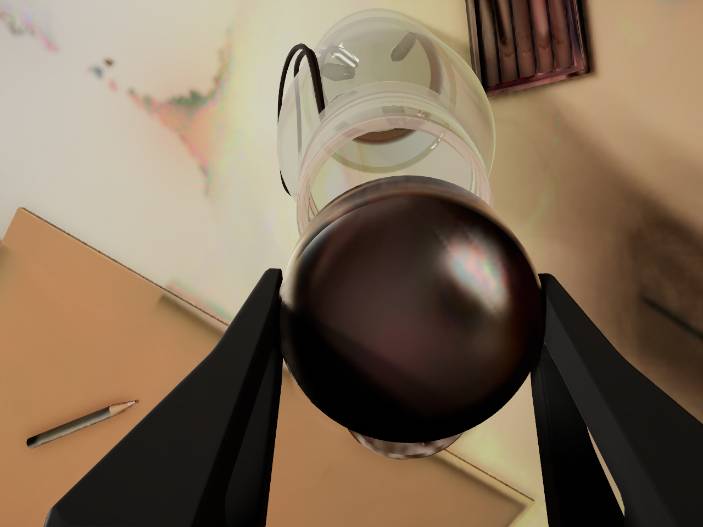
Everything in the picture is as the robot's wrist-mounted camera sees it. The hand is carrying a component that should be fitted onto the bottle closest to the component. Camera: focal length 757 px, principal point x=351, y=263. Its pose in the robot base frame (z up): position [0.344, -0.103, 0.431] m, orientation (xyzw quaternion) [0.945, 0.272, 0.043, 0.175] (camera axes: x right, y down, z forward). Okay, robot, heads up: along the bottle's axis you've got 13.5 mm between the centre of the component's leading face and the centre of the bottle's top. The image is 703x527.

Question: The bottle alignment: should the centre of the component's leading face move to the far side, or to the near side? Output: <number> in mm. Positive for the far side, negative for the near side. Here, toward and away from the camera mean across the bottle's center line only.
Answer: -14
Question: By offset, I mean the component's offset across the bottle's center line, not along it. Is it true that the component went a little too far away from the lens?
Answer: Yes
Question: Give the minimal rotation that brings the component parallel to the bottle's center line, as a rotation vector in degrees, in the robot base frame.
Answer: [3, 3, 0]
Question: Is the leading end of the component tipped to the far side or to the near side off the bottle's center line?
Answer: far side
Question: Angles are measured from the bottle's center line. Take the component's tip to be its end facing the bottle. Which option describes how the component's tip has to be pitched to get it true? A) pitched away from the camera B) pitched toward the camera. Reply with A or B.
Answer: B
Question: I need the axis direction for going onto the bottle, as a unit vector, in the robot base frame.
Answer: [0.00, 0.00, -1.00]
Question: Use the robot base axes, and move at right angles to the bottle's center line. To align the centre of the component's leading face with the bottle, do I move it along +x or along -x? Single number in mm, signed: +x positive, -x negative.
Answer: -9
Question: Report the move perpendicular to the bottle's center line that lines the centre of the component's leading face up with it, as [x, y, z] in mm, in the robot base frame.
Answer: [-9.2, 10.8, 0.0]
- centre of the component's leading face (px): x=405, y=293
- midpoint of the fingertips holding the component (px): x=407, y=288
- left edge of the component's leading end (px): x=287, y=309
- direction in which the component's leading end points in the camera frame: [0.02, -0.28, 0.96]
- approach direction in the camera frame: [0.01, -0.35, 0.94]
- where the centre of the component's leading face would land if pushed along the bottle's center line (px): x=402, y=271
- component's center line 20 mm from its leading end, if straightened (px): x=411, y=333
